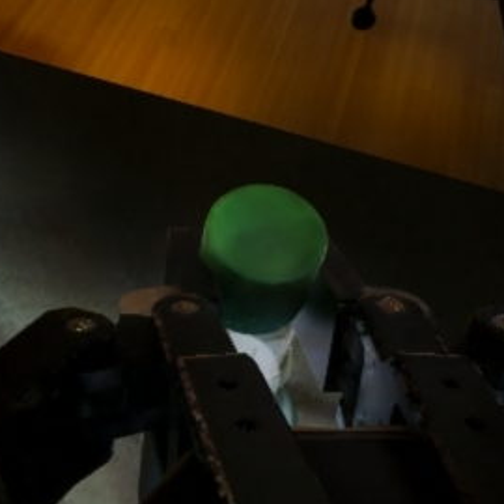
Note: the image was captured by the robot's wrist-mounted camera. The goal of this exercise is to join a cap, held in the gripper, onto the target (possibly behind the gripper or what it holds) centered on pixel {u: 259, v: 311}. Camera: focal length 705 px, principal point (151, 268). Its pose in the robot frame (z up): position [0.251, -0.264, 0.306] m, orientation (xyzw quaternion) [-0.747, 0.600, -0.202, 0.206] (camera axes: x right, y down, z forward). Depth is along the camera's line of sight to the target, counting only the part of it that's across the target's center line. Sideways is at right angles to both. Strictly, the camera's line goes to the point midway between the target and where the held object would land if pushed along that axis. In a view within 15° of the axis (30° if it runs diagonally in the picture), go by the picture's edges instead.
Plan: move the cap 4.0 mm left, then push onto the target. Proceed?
No. That move goes the wrong way. Shift the cap 4.0 mm right. Then guide it straight on.

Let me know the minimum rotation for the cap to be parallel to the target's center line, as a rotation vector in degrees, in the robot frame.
[0, 1, 0]

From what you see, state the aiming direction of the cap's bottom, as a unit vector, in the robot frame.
[0.03, -0.01, -1.00]

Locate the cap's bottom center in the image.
(249, 287)

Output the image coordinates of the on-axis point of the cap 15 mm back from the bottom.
(260, 251)

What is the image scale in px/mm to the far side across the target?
3.6

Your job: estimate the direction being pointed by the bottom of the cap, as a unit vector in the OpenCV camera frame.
[-0.04, 0.53, 0.85]

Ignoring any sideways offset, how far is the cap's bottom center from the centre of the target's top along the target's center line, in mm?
8.5 mm

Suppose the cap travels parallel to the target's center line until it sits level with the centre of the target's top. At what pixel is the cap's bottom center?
(243, 305)

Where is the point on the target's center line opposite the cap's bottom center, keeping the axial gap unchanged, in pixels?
(266, 292)
